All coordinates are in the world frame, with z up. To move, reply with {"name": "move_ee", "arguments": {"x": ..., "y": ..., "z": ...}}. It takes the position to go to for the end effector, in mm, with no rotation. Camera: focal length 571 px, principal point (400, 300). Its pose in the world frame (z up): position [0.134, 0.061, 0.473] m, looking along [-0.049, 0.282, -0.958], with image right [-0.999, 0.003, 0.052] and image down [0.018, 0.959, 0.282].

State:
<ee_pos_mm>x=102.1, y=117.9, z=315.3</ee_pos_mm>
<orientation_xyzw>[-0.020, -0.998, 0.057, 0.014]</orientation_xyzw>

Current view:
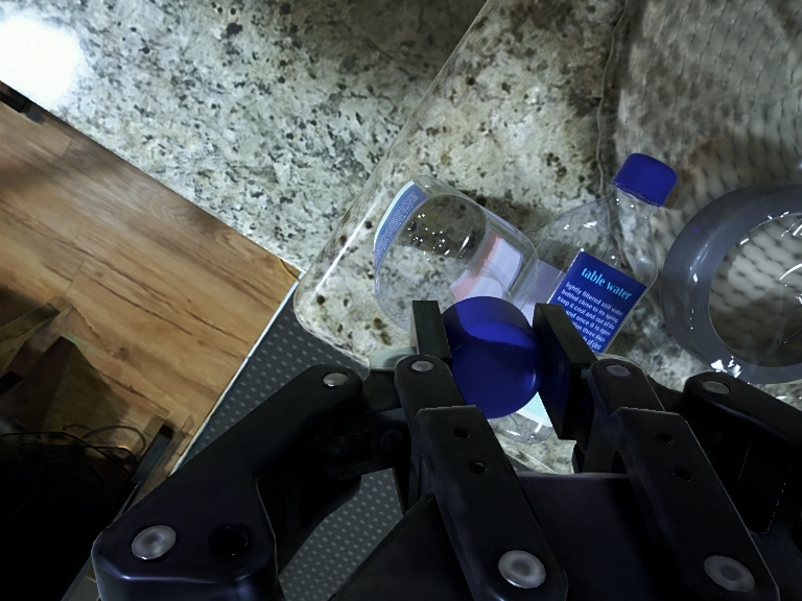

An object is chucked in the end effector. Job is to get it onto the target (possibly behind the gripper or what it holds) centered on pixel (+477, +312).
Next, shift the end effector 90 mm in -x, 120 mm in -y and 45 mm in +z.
{"name": "move_ee", "arguments": {"x": 12.1, "y": -2.1, "z": 360.3}}
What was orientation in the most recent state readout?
[-0.020, -0.998, 0.057, 0.014]
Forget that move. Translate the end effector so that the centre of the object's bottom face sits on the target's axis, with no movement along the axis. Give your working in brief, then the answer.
Now at x=102.1, y=117.9, z=315.3
Move by x=-3.7, y=-1.7, z=0.0
x: 102.1 - 3.7 = 98.4
y: 117.9 - 1.7 = 116.2
z: 315.3 + 0.0 = 315.3
=> {"name": "move_ee", "arguments": {"x": 98.4, "y": 116.2, "z": 315.3}}
